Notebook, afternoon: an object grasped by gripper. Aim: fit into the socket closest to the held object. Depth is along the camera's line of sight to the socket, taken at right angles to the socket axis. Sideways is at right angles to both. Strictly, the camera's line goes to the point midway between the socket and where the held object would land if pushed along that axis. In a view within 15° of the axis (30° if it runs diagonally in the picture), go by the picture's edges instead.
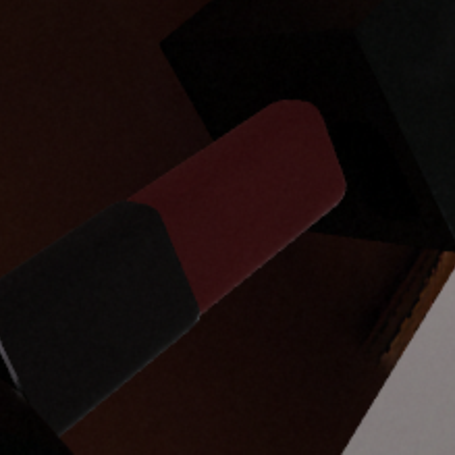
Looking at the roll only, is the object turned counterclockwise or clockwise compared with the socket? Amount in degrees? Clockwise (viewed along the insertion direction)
0°
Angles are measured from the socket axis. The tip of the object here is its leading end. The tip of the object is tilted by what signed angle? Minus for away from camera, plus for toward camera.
-2°
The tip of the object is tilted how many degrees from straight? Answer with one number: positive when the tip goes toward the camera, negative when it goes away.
-2°
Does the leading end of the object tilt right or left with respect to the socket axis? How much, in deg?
Right, 8°
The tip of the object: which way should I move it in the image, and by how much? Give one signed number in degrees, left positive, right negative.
8°
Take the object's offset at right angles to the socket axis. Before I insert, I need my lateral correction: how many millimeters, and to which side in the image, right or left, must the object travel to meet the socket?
10.6 mm, right
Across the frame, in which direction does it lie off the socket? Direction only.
left
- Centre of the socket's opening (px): (374,172)
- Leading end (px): (319,142)
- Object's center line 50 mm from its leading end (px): (87,319)
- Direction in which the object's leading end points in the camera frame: [0.67, -0.41, 0.62]
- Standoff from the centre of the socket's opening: 2.9 mm
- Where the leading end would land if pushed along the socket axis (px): (328,132)
